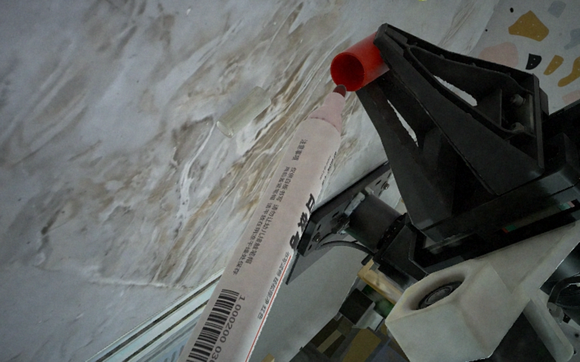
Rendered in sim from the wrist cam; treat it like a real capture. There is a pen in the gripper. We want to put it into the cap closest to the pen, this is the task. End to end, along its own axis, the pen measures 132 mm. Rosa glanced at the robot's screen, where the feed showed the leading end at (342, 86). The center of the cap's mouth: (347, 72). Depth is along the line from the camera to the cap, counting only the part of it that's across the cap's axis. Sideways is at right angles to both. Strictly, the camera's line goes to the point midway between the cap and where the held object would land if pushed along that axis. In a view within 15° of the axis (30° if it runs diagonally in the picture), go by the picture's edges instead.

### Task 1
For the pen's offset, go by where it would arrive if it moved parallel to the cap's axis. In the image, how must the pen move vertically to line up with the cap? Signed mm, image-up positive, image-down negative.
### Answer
+3.2 mm
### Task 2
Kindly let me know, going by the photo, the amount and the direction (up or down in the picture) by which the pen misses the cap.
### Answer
Down, 3.2 mm
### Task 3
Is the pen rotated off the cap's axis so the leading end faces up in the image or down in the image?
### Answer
Up
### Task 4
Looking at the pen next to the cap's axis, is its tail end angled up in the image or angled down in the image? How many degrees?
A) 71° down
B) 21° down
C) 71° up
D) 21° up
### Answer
B
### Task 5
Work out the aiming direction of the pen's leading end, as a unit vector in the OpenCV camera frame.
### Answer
[0.35, -0.74, 0.57]
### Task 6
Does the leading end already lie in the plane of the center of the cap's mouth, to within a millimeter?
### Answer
No
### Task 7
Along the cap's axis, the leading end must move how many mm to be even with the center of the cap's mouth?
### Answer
9.5 mm
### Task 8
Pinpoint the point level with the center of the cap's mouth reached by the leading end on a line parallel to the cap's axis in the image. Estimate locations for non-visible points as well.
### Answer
(353, 78)
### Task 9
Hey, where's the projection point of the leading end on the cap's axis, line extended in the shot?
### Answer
(336, 79)
